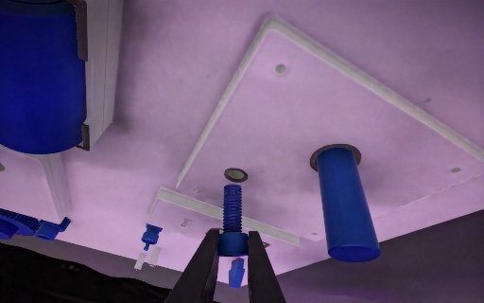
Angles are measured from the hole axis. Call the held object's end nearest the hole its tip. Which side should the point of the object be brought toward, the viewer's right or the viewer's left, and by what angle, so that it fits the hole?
The viewer's right, 10°

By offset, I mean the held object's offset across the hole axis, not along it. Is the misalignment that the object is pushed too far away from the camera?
No

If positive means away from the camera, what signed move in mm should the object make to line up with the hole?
+10.3 mm

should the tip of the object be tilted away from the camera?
yes

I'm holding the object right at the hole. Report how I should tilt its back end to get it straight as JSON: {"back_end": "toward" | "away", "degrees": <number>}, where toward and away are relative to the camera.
{"back_end": "toward", "degrees": 14}
